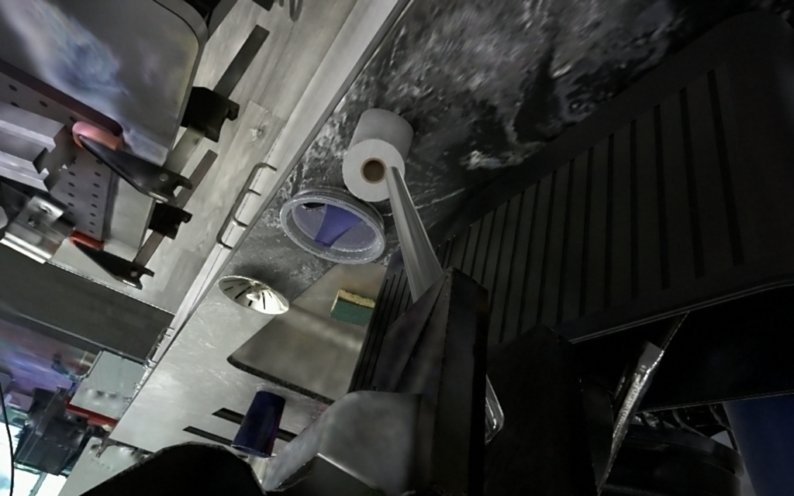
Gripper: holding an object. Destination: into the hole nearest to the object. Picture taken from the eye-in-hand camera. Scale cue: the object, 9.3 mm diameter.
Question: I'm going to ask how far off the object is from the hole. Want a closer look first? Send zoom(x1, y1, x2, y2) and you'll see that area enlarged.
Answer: zoom(340, 130, 450, 240)
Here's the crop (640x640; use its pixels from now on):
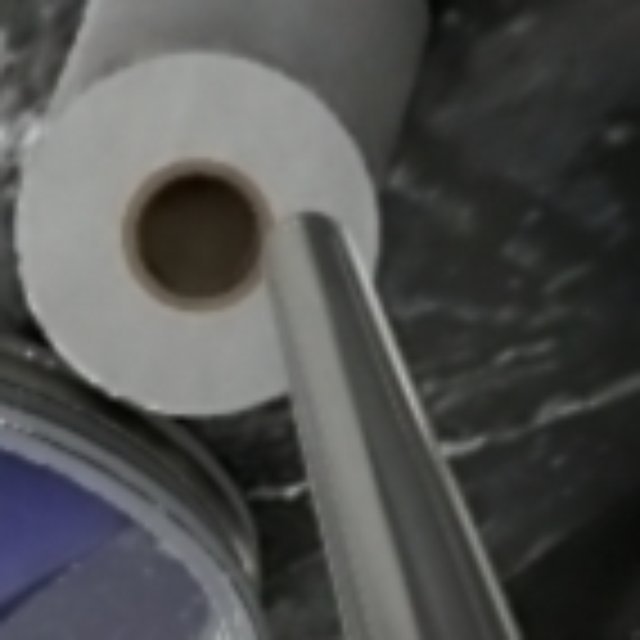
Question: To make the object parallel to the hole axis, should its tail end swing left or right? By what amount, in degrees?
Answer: 0°
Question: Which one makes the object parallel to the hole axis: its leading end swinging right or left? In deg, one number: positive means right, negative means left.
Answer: 0
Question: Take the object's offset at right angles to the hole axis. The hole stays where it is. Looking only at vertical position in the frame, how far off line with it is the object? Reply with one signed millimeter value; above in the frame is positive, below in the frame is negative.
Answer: -1.1 mm
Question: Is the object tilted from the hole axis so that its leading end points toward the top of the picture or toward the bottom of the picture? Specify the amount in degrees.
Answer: up, 2°
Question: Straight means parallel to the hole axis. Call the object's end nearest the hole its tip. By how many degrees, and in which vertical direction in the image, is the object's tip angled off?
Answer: 2° up
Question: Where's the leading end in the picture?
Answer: [308, 259]
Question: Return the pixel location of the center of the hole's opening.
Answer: [198, 236]
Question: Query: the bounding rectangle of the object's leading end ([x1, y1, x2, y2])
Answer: [260, 210, 356, 306]
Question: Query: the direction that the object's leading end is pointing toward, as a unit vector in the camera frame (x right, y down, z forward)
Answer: [-0.06, -0.31, 0.95]
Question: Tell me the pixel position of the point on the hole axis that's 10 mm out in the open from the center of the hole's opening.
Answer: [201, 250]
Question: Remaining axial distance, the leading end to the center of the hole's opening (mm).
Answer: Unclear when looking along the axis: roughly 0 to 26 mm. A look from the side would settle it.
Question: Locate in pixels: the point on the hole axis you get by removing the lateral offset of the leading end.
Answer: [200, 248]
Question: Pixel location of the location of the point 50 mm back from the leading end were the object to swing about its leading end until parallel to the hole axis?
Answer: [344, 346]
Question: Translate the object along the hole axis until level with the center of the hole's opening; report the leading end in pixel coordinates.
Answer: [303, 246]
